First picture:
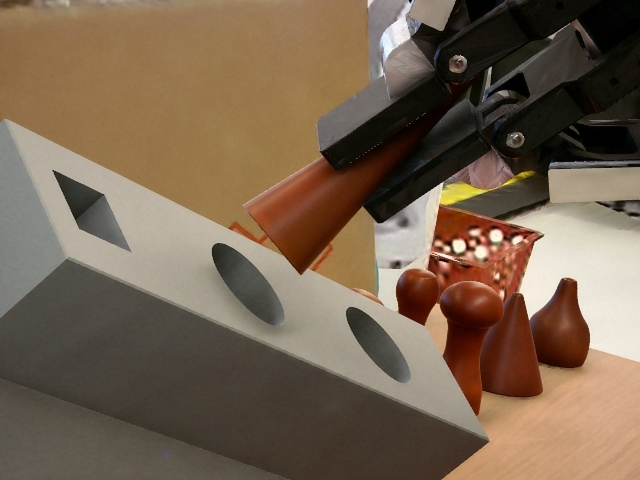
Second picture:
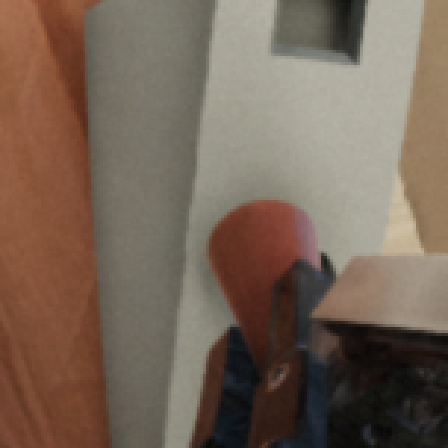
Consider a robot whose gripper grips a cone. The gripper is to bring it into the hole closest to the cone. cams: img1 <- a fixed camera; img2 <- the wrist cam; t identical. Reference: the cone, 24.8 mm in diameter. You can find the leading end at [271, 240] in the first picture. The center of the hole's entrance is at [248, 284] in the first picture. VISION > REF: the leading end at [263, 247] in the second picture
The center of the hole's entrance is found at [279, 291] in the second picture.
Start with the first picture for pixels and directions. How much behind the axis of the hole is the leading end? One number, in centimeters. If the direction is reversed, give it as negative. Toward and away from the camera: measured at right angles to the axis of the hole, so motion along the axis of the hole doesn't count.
-1.83

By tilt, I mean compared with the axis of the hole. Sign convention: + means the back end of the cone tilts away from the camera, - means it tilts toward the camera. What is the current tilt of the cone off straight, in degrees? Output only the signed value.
+18

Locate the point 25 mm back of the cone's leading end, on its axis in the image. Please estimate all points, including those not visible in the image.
[342, 181]

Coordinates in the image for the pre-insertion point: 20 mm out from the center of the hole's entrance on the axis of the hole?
[299, 240]

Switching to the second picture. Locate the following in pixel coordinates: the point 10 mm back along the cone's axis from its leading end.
[270, 274]

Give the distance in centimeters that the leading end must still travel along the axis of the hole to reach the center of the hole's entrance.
1.95 cm

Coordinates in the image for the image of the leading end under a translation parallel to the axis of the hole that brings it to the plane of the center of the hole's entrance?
[261, 220]

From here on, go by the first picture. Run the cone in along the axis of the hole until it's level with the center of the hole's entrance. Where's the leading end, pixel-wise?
[219, 284]
